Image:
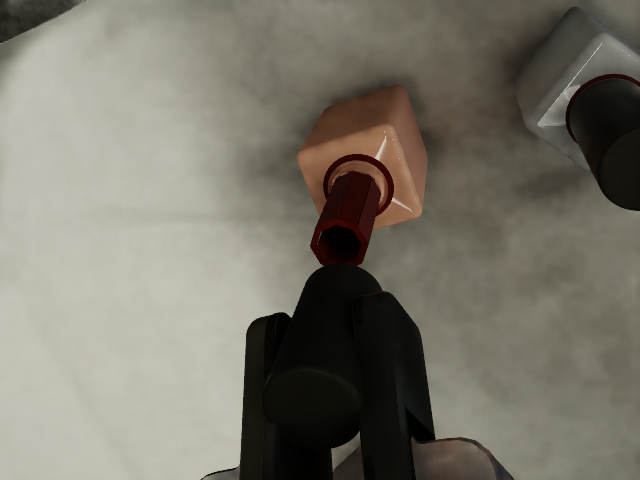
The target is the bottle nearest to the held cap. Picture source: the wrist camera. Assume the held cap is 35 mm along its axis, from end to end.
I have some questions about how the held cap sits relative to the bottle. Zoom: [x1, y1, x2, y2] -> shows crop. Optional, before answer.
[160, 100, 510, 450]
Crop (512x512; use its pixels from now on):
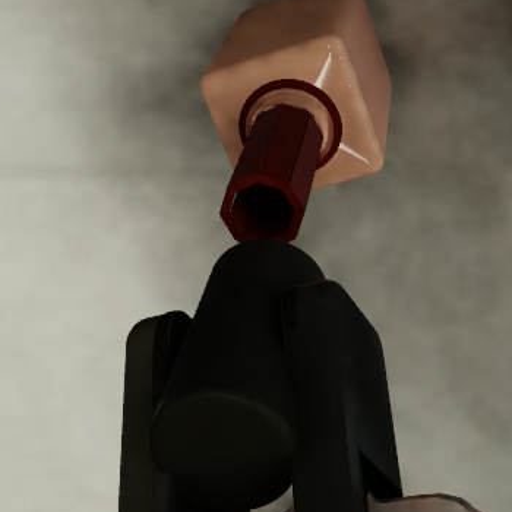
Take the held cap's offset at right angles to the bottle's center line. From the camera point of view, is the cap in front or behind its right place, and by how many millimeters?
Behind, 5.9 mm
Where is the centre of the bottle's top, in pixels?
(261, 212)
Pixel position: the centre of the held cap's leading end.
(268, 290)
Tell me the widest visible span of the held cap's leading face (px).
120
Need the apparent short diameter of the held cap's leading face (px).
101
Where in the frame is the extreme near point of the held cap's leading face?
(284, 240)
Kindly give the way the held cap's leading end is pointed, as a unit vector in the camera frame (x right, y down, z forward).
[0.18, -0.44, 0.88]
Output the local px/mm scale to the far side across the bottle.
6.0
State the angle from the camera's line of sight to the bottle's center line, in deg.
29
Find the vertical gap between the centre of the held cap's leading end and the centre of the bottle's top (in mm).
10.5
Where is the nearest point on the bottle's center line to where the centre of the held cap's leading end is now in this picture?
(250, 247)
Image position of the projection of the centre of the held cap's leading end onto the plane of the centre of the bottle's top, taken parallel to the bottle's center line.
(278, 253)
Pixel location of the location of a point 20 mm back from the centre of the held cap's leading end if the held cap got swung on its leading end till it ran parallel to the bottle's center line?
(244, 377)
